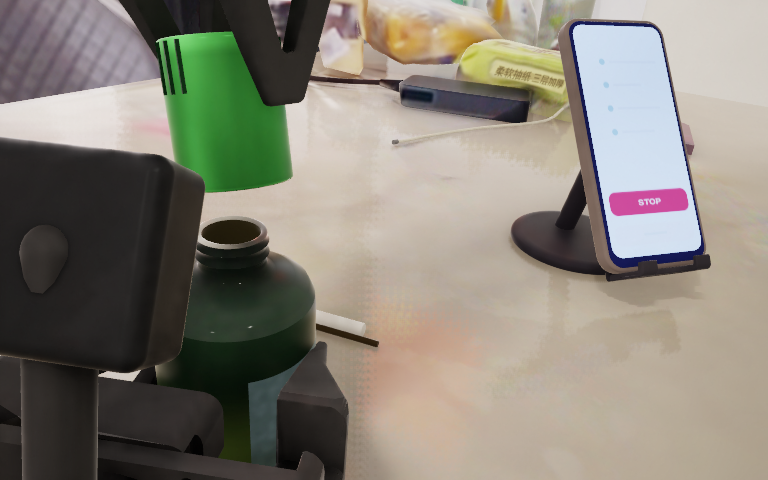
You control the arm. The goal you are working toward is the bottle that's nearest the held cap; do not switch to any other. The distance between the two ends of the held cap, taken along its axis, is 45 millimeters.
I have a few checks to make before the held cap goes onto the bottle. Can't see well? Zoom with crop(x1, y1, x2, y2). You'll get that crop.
crop(70, 0, 410, 340)
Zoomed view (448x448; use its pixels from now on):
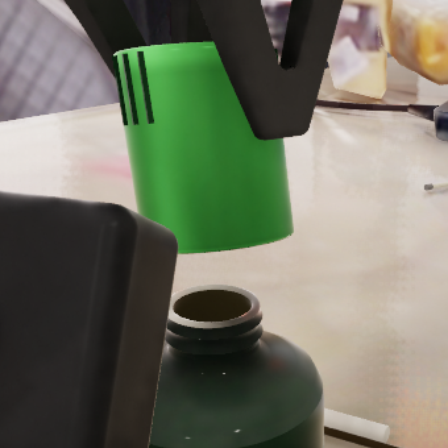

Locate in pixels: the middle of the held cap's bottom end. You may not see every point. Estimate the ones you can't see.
[220, 240]

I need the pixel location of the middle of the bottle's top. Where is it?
[212, 302]

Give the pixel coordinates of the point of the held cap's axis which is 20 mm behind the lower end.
[209, 158]

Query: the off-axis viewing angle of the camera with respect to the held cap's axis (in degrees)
82

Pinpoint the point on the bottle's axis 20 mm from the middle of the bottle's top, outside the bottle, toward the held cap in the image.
[209, 233]

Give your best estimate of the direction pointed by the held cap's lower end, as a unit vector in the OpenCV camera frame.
[0.07, 0.96, 0.26]

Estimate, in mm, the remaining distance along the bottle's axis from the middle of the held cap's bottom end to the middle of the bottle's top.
21.1 mm

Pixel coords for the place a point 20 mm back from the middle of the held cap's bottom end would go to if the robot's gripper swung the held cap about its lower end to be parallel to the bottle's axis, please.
[216, 161]

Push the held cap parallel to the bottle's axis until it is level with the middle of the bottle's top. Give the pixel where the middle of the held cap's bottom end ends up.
[223, 315]

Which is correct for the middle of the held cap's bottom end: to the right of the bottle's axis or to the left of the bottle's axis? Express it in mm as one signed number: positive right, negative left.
2.7

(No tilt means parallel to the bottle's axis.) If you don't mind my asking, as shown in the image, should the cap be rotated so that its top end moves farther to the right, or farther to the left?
Its top end should move 5° farther to the right.

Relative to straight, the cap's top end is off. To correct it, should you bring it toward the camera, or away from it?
toward

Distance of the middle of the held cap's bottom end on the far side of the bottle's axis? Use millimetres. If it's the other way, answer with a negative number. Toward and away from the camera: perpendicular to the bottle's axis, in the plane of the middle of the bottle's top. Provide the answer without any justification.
-7.8

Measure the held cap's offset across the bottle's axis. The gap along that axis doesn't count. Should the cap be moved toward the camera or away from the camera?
away from the camera

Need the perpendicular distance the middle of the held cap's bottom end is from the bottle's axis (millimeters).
8.2
